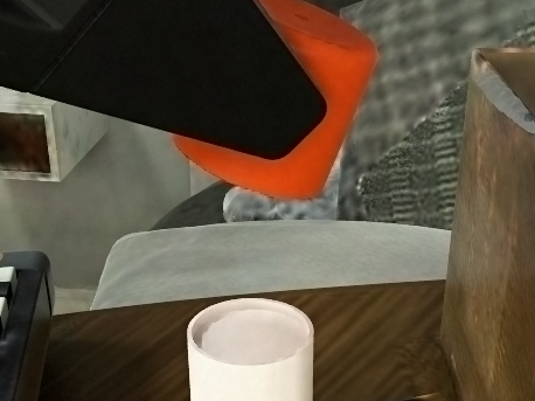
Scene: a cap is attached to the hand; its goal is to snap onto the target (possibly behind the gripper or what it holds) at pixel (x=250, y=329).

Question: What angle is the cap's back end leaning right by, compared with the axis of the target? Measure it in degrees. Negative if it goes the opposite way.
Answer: +21

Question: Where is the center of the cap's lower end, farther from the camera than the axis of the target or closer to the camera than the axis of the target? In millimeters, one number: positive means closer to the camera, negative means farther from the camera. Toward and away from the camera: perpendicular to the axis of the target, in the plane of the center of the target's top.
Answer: +1.9

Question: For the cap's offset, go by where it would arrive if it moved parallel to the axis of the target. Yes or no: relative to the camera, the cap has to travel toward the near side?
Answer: No
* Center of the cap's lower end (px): [247, 158]
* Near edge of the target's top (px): [251, 365]
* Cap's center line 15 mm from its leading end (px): [281, 69]
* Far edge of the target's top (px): [249, 297]
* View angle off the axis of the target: 58 degrees
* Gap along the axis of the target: 33.4 mm
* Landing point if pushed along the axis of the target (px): [251, 335]
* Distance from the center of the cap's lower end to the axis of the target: 1.9 mm
